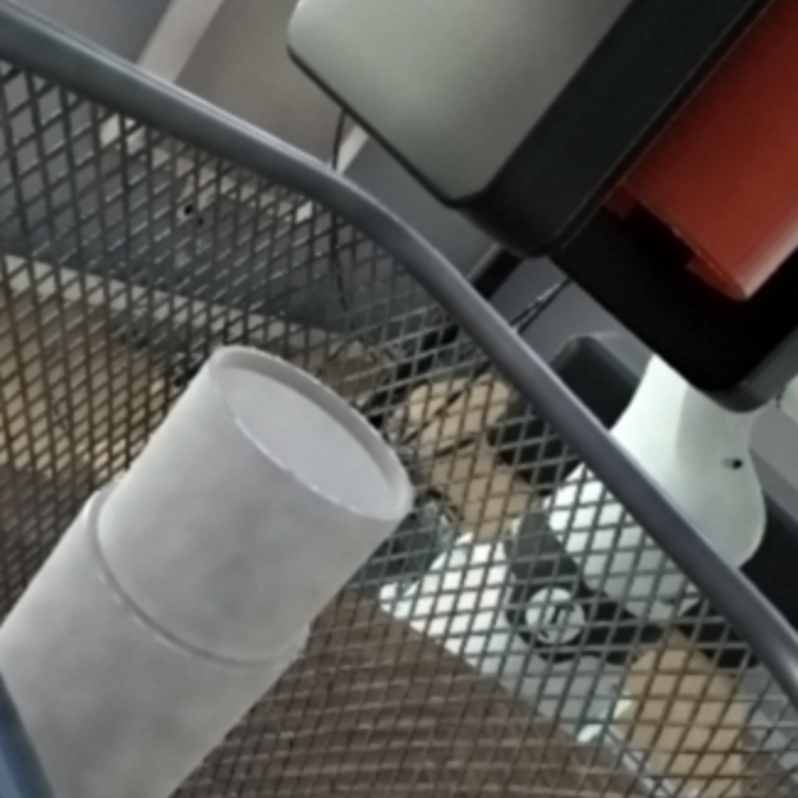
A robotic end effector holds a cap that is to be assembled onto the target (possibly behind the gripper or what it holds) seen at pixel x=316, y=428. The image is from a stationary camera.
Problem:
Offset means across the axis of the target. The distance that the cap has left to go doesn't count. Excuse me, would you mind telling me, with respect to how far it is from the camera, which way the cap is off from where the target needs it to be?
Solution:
Too near the camera
